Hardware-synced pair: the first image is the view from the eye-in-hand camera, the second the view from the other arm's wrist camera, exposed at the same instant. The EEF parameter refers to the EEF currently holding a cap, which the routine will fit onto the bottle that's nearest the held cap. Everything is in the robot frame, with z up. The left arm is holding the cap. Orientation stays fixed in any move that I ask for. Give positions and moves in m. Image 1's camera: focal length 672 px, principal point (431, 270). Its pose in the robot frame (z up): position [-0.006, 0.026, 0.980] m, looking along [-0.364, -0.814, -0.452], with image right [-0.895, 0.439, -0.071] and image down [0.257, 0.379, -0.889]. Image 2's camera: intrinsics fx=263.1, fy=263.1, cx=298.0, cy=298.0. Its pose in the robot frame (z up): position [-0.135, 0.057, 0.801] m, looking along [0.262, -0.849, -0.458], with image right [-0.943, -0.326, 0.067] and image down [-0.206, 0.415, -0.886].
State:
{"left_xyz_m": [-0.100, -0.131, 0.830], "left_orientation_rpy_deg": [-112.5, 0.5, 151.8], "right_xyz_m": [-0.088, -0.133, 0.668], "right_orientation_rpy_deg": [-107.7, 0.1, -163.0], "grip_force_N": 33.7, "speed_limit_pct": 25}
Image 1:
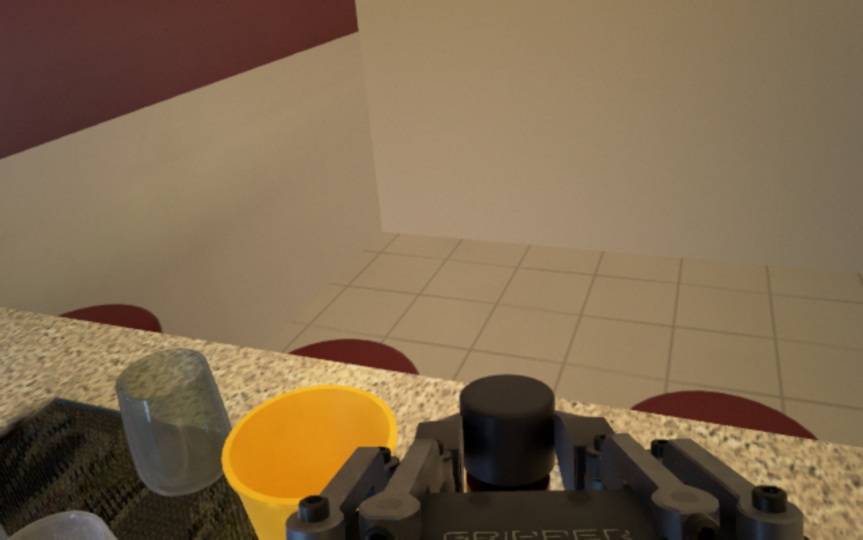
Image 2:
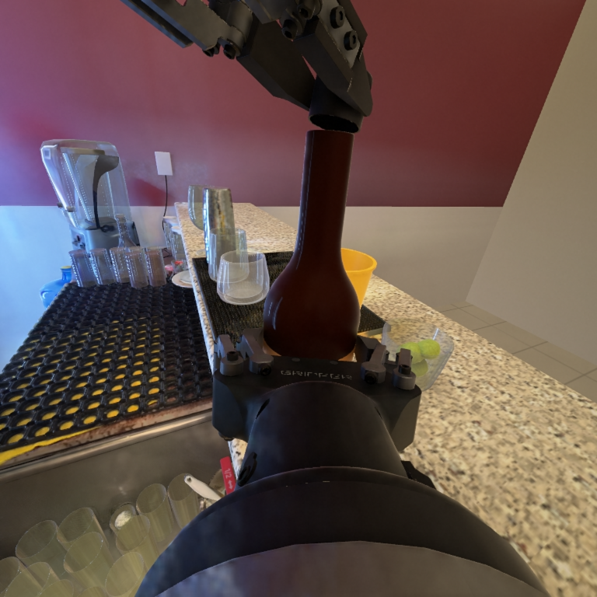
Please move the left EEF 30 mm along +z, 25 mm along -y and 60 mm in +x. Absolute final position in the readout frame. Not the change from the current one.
[-0.040, -0.156, 0.860]
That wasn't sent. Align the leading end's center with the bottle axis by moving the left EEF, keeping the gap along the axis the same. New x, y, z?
[-0.099, -0.129, 0.830]
